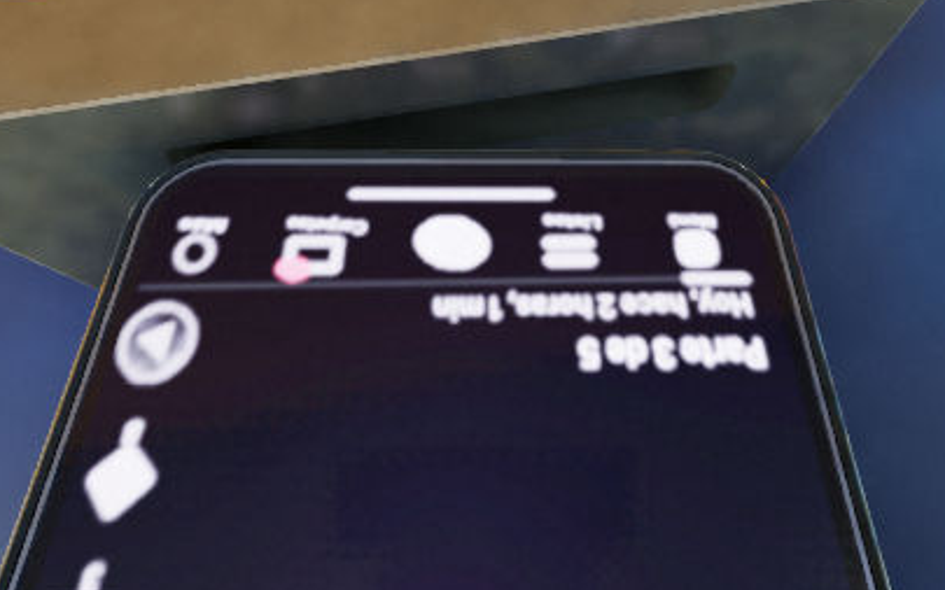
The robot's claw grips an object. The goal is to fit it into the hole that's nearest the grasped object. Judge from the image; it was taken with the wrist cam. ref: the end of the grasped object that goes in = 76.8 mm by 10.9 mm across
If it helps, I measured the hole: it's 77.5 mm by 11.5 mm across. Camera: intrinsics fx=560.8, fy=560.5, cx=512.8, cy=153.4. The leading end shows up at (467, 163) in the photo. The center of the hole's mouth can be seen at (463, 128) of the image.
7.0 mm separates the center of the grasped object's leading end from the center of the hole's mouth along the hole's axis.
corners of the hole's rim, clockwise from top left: (156, 151), (742, 61), (717, 109), (202, 191)
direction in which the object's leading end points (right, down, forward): [-0.01, -0.87, 0.50]
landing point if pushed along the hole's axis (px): (461, 119)
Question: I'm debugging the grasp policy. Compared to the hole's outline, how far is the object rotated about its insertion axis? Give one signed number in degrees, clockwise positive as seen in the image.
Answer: 2.7°
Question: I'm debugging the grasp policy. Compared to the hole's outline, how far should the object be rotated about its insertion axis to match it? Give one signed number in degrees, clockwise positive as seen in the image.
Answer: -2.7°
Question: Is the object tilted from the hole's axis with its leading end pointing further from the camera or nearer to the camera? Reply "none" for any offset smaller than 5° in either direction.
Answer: none
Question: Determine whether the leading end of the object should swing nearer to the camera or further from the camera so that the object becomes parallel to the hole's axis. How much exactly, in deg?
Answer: 0.6° further
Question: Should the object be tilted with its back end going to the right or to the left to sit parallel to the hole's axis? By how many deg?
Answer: 9.2° right
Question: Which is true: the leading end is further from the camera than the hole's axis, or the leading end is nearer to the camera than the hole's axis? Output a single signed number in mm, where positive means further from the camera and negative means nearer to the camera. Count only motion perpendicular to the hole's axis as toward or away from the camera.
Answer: -2.2
